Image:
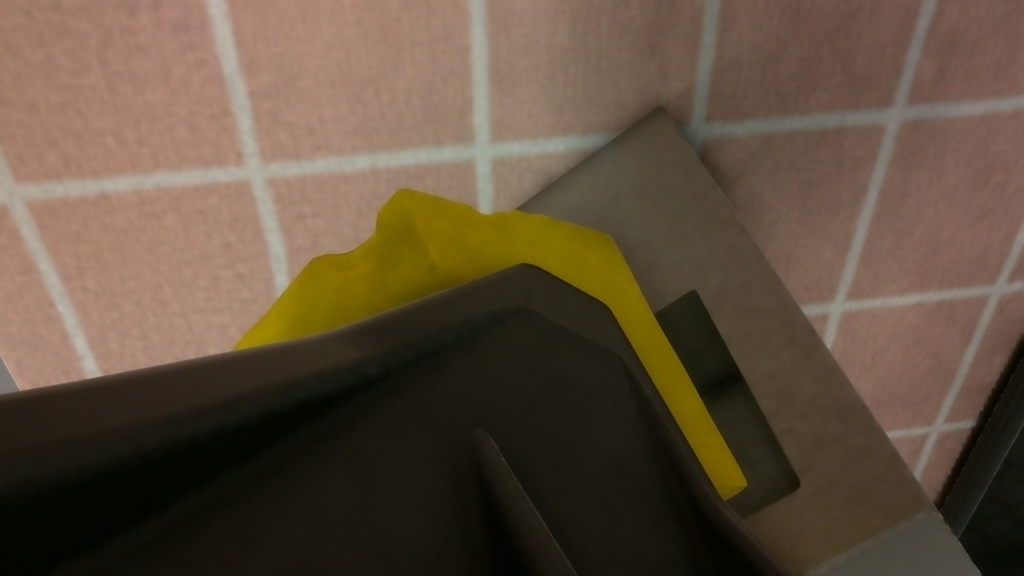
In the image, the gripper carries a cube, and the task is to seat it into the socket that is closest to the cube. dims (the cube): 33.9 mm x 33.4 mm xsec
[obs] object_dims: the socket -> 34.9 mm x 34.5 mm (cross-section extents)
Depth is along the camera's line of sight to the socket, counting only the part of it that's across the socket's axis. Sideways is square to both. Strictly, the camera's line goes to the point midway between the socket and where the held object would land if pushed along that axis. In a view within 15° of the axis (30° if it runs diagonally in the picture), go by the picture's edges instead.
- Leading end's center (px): [574, 425]
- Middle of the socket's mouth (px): [626, 444]
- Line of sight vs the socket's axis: 42 degrees
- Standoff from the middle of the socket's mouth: 10.0 mm

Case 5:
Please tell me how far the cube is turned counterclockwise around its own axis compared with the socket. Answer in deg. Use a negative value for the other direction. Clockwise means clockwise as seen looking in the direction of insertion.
-4

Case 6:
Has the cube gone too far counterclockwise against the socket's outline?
No

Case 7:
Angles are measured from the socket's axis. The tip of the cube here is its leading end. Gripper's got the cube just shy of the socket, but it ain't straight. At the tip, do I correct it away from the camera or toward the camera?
Toward

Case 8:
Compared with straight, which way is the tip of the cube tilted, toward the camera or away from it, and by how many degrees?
Away from the camera, 14°

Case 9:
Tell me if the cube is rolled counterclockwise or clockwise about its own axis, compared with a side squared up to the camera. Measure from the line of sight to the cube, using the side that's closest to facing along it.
Counterclockwise

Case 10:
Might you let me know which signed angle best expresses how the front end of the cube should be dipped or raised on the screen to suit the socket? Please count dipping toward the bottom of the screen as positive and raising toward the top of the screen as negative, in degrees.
+23°
